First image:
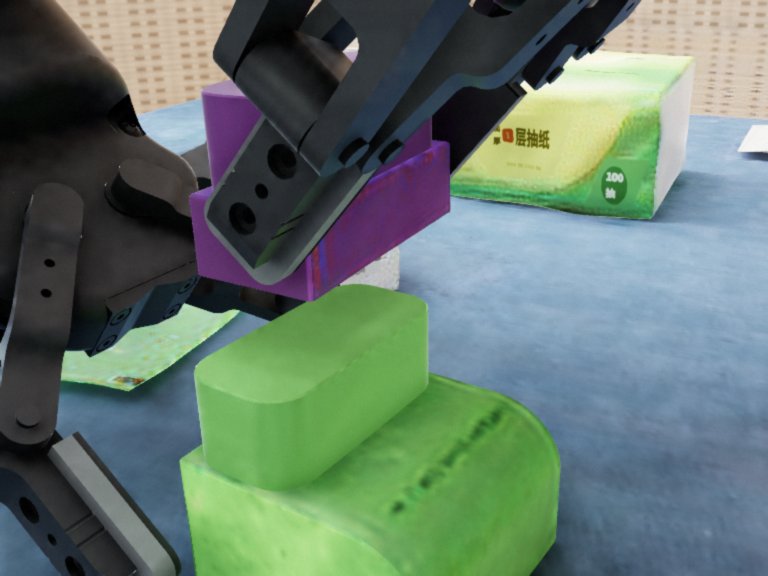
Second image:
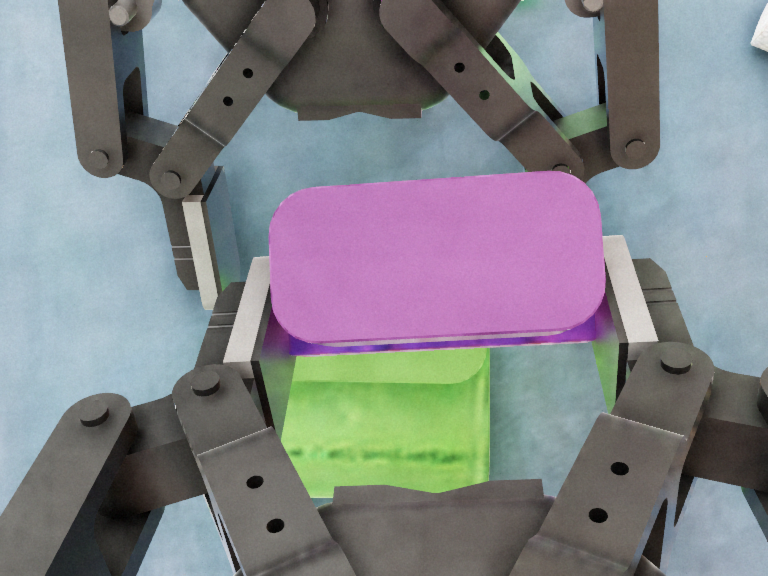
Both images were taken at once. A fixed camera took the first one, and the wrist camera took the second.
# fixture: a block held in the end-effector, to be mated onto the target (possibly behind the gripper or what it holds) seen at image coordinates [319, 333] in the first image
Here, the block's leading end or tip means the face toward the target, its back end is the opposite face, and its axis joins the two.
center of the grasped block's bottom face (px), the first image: (334, 243)
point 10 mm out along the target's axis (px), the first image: (317, 293)
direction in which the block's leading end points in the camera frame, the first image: [0.03, 0.92, 0.40]
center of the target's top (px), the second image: (363, 323)
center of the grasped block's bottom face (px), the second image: (439, 280)
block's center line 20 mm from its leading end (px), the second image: (436, 271)
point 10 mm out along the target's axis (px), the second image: (359, 320)
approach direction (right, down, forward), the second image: [0.08, 0.09, 0.99]
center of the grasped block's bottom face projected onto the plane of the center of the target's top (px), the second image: (440, 285)
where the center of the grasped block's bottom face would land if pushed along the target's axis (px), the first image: (337, 297)

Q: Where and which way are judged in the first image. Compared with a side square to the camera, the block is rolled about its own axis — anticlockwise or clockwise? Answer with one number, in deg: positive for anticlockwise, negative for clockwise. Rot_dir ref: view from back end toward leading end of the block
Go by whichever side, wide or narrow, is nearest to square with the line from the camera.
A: -34.7

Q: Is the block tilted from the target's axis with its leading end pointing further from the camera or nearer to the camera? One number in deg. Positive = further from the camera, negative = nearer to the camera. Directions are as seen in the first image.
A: 0.6

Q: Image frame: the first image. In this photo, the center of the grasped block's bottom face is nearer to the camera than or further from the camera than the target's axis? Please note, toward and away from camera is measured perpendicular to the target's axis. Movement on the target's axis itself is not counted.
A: further

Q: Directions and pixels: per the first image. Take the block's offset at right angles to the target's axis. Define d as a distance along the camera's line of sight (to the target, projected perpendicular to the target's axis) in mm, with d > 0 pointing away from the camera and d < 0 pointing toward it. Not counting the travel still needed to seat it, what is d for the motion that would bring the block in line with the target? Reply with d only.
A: -20

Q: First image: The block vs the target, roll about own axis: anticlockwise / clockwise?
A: anticlockwise
